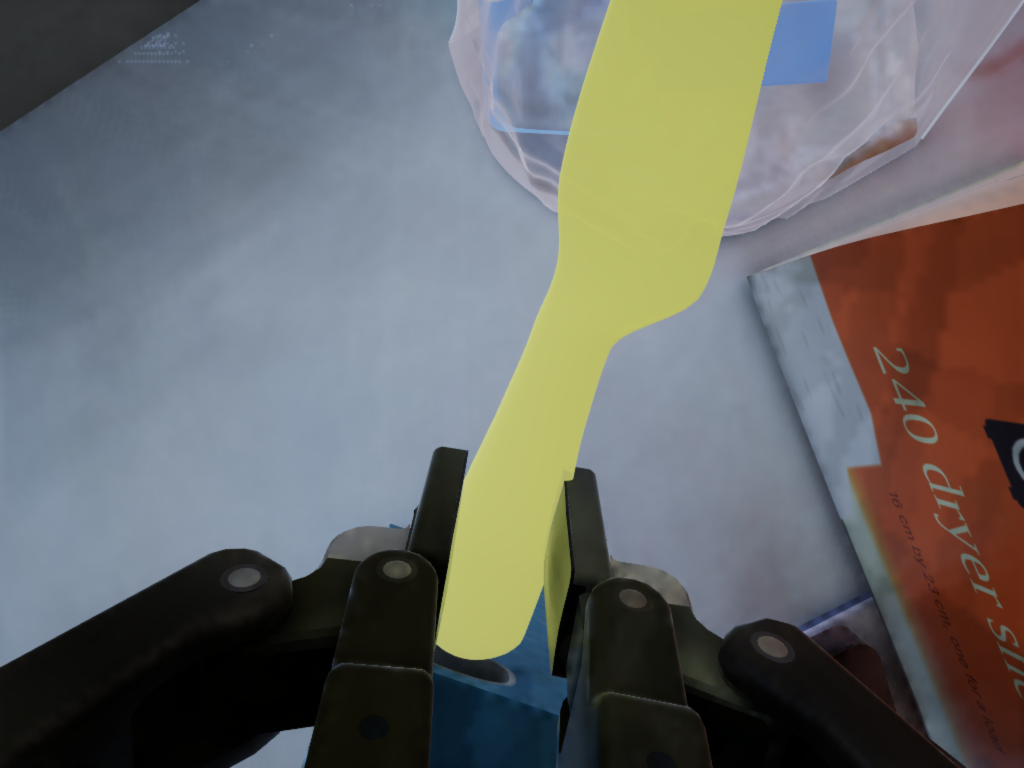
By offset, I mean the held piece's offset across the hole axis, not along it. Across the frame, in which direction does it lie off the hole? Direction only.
right
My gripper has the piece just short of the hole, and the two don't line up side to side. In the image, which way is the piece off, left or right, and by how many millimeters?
Right, 2.2 mm
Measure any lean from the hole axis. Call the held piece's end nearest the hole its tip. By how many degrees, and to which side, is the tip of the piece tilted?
2° to the right
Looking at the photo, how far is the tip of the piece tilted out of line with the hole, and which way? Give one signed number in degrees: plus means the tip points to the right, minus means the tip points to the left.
2°
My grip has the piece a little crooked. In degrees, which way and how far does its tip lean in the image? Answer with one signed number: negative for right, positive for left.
-2°
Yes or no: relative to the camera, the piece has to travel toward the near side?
No
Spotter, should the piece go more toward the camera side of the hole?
No
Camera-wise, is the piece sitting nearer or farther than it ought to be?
nearer
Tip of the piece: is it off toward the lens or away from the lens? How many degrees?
Away from the lens, 28°
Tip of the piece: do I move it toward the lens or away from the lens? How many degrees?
Toward the lens, 28°
